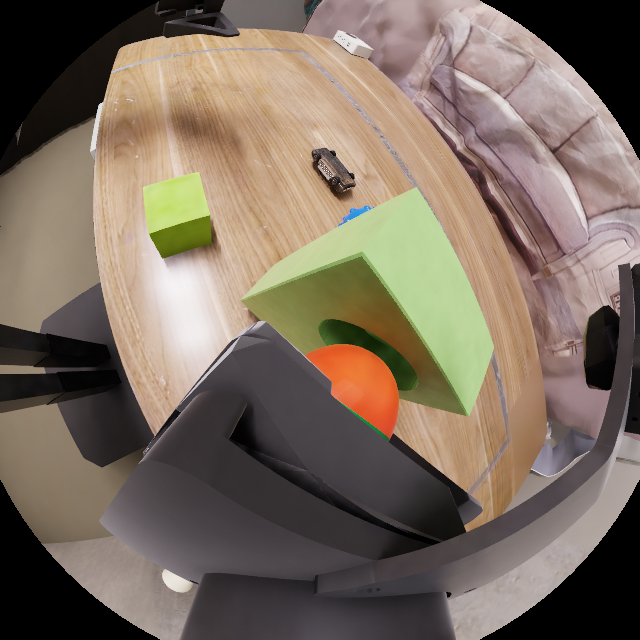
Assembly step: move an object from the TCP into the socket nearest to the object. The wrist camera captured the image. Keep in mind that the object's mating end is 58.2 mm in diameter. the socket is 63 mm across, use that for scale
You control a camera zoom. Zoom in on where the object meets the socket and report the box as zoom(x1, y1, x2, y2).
zoom(240, 260, 480, 500)
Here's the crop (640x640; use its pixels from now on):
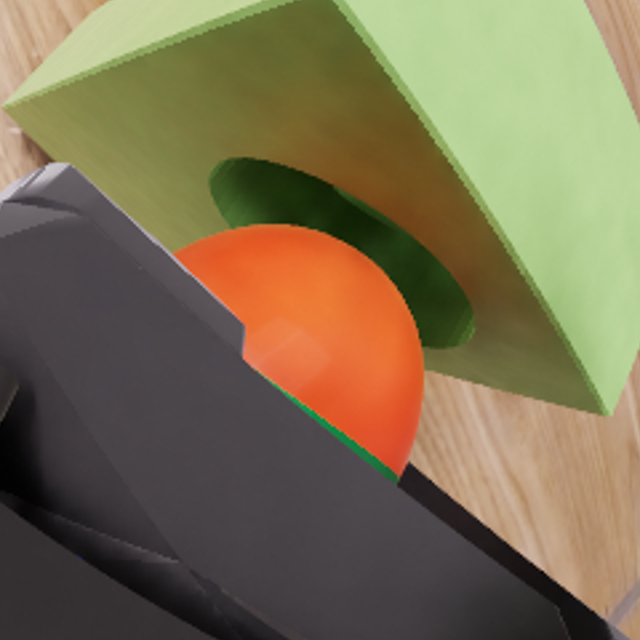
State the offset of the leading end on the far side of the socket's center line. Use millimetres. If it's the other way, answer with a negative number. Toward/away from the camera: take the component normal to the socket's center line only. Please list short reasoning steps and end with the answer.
Leading end at (355, 257), socket at (335, 262)
Gap along the axis ≈ 1.0 mm
Pushed straight in, it lands at (358, 253)
Its miss has a component of 20.5 px toward the camera
Scale that way ≈ 1.8 px/mm
Offset = 20.5 / 1.8 = 11.4 mm
Final answer: -11.4
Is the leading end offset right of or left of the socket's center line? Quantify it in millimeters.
2.8 mm right
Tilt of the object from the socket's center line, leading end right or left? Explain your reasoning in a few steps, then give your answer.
Leading end at (355, 257)
20 mm back along its center line: (293, 344)
If it were straight, that would be at (297, 345)
The difference has a component of 4.4 px left
At about 5.56 px/mm, that's 4.4 / 5.56 = 0.8 mm
Its rear end leans asin(0.8 / 20) = 2° that way, so its leading end points right
Final answer: right
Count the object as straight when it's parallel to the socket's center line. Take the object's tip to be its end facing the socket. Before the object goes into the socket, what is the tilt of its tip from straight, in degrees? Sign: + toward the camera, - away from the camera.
+4°
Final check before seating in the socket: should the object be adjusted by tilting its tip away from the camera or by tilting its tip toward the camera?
It should be adjusted by tilting its tip 4° away from the camera.
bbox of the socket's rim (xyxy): [208, 157, 473, 348]
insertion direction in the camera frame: [0.58, -0.73, 0.35]
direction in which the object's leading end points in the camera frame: [0.61, -0.74, 0.27]
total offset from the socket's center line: 11.7 mm
